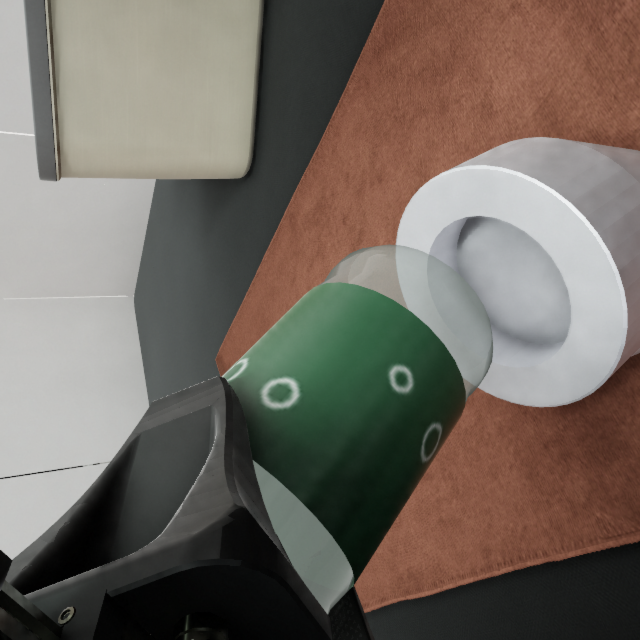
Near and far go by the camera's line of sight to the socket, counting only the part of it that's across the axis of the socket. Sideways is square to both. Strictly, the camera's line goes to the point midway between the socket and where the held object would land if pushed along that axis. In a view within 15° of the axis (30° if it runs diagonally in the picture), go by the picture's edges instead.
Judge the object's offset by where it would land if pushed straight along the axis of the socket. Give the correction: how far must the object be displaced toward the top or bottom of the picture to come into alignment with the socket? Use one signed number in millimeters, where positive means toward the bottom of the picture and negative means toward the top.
+10.1 mm
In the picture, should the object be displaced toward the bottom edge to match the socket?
Yes
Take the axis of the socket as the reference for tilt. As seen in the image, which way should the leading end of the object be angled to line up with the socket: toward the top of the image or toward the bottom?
bottom
